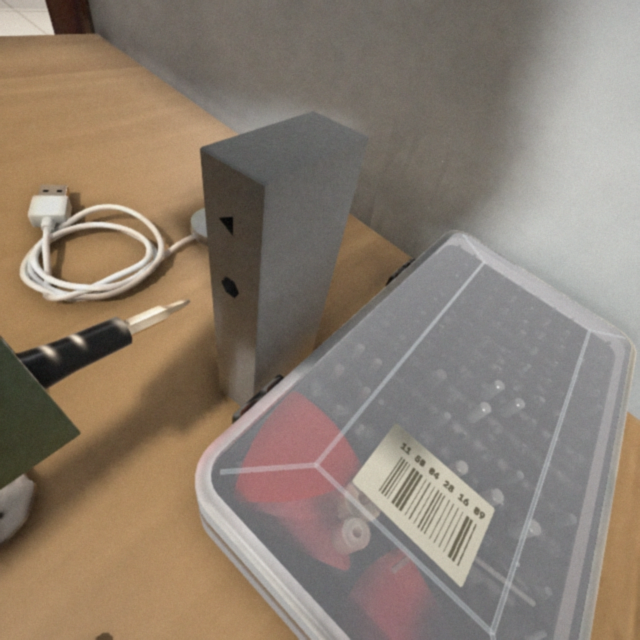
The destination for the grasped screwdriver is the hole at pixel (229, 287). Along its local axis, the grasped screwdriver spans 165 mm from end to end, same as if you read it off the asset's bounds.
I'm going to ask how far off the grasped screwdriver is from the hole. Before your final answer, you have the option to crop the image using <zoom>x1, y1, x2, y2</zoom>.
<zoom>80, 210, 250, 380</zoom>
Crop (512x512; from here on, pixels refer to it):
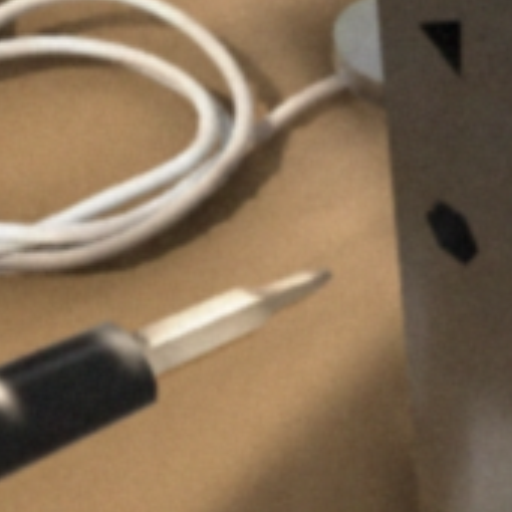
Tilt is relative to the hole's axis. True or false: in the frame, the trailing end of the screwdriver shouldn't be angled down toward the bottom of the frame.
False
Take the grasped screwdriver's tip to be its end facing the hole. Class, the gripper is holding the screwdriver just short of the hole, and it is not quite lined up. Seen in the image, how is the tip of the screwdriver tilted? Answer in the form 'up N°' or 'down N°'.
down 7°
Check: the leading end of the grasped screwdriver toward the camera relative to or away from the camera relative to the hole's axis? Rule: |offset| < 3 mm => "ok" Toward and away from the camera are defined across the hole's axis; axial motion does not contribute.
Away
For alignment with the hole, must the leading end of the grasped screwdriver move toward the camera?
Yes
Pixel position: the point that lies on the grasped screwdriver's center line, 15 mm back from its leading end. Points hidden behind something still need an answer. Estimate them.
(170, 345)
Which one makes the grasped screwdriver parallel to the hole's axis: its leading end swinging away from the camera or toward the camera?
Toward
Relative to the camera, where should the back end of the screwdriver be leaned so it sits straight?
Away from the camera
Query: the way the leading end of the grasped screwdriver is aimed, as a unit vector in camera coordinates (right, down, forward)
[0.54, -0.41, 0.73]
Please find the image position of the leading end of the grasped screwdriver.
(328, 273)
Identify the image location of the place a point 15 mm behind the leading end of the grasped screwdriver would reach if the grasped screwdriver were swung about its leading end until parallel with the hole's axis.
(176, 371)
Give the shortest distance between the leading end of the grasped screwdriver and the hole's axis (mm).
7.3 mm
